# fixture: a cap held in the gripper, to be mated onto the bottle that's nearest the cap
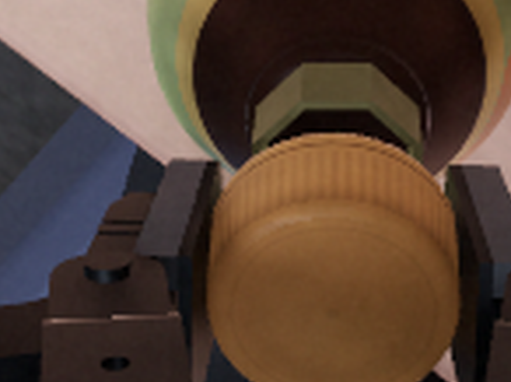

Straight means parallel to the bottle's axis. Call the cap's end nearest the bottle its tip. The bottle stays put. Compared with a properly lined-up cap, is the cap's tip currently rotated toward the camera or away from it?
The tip is rotated 3.2° toward the camera.
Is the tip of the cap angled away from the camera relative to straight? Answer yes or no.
no
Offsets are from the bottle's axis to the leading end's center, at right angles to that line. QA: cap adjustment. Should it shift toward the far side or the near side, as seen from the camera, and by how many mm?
Far side, 3.1 mm
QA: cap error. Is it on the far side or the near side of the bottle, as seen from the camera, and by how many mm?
Near side, 3.1 mm
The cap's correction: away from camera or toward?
Away from the camera.
